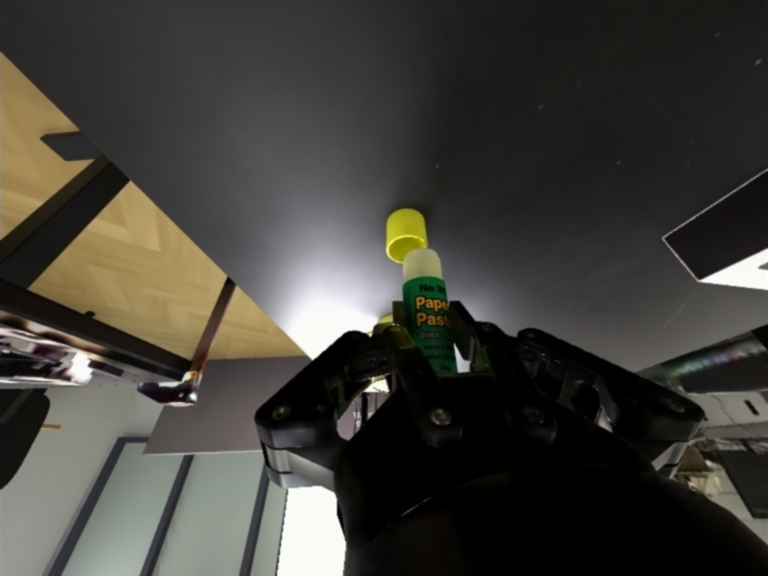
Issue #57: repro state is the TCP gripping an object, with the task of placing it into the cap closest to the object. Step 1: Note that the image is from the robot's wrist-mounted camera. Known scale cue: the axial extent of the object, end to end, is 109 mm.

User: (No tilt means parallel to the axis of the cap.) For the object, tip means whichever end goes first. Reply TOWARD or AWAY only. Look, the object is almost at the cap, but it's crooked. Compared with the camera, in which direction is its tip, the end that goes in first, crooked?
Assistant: TOWARD
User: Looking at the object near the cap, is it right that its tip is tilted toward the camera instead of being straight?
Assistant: Yes
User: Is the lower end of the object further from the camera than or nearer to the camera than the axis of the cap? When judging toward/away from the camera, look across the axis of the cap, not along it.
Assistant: Further
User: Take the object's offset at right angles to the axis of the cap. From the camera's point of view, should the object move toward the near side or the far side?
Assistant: Toward the near side.
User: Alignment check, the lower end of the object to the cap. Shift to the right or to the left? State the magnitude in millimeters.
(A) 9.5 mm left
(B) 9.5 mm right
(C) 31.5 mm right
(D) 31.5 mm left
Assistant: A
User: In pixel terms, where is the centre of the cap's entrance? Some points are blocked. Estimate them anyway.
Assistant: (407, 250)
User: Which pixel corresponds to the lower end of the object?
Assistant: (420, 257)
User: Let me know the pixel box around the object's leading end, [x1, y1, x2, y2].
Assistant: [404, 247, 437, 266]
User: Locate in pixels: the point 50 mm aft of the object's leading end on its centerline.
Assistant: (427, 321)
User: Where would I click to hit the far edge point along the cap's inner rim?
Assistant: (408, 262)
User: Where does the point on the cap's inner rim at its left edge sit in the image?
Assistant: (388, 252)
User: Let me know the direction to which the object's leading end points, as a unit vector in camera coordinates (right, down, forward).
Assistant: [-0.02, -0.89, 0.45]
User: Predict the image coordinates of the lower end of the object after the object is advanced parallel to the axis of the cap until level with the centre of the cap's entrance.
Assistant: (420, 254)
